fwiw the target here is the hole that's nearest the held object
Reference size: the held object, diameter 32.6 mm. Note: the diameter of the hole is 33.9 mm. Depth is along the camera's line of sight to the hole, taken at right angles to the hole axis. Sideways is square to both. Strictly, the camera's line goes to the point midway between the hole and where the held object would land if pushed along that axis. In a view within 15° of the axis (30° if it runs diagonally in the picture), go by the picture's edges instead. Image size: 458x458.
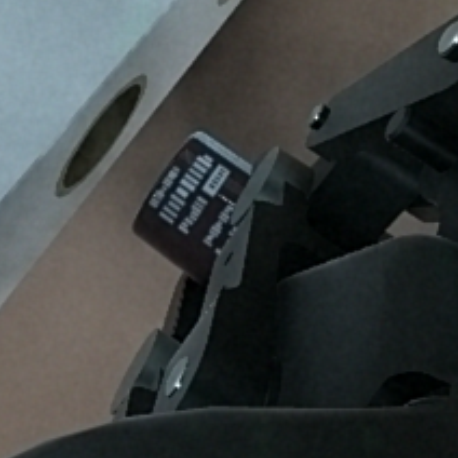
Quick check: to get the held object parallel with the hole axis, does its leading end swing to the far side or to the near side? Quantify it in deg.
1 deg to the near side
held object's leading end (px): (164, 179)
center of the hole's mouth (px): (103, 135)
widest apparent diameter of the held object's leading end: 122 px
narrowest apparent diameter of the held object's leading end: 13 px
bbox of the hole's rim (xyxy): [63, 83, 140, 187]
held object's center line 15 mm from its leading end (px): (210, 212)
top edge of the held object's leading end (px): (198, 130)
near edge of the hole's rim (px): (92, 127)
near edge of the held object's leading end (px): (159, 175)
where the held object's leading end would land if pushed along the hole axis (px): (106, 136)
